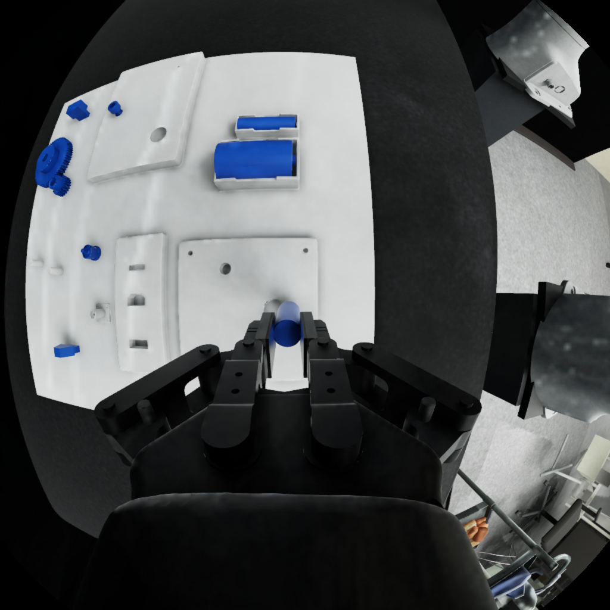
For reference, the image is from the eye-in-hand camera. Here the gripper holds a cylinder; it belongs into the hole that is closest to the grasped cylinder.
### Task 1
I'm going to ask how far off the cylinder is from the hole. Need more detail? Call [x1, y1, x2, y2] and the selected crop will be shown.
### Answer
[240, 260, 340, 360]
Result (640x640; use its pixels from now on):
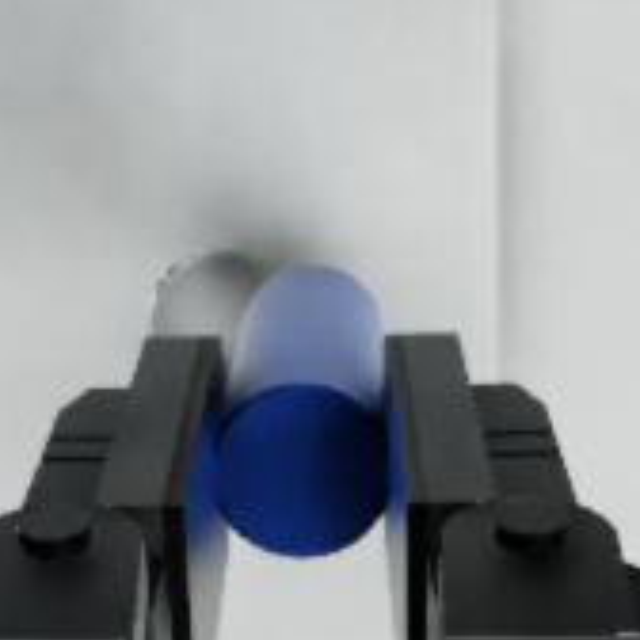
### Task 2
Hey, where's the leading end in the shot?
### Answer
x=313, y=332
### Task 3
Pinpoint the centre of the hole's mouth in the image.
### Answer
x=219, y=325
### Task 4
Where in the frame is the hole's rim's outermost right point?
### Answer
x=292, y=324
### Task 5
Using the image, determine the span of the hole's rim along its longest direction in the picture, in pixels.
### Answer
147 px
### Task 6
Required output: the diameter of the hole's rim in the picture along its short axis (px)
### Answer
144 px
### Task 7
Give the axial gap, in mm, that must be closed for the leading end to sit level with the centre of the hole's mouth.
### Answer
Unclear when looking along the axis: probably 0 to 18 mm. A side view would settle it.
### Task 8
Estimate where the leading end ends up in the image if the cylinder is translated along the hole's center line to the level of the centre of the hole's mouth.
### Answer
x=312, y=329
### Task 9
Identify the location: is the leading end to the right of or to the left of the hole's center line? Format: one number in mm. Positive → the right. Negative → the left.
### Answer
11.0
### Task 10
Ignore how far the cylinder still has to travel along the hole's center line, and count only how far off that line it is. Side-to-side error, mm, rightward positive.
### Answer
11.0 mm
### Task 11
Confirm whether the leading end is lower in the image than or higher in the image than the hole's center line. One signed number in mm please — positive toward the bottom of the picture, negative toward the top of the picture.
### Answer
0.5
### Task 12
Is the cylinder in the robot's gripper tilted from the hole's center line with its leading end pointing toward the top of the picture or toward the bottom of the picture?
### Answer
up
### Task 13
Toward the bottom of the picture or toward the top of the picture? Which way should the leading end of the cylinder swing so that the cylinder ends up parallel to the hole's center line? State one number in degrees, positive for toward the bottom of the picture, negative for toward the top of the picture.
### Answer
11
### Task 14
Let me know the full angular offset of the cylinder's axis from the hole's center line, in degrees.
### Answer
11 degrees
